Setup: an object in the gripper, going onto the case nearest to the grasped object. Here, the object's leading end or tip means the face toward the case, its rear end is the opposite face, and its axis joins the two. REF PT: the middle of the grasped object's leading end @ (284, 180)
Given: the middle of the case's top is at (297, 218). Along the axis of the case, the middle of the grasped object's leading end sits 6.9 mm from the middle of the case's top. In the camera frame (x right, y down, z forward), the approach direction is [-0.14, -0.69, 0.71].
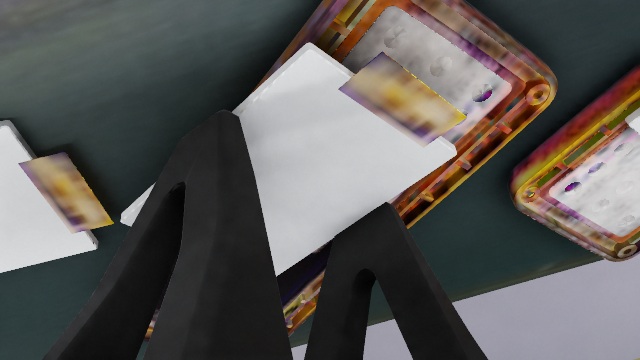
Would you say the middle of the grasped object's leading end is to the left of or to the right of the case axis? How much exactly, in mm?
1.5 mm left

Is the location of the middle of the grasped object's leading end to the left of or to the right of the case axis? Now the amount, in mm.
1.5 mm left

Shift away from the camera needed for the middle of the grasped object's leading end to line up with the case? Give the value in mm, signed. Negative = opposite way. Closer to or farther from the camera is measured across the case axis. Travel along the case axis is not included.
19.8

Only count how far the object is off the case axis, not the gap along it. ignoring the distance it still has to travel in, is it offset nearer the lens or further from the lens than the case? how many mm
nearer the lens, 19.8 mm

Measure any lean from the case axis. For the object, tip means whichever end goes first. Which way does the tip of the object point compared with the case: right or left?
Right

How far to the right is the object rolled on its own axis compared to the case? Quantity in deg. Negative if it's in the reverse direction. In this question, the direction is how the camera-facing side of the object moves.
7

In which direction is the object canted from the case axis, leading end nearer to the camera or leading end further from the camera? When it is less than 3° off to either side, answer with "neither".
Nearer

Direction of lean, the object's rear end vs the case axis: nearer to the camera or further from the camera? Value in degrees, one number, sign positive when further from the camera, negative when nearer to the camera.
5

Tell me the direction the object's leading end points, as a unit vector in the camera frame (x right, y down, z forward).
[-0.11, -0.76, 0.64]

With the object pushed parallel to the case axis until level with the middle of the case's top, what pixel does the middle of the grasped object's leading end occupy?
(281, 158)
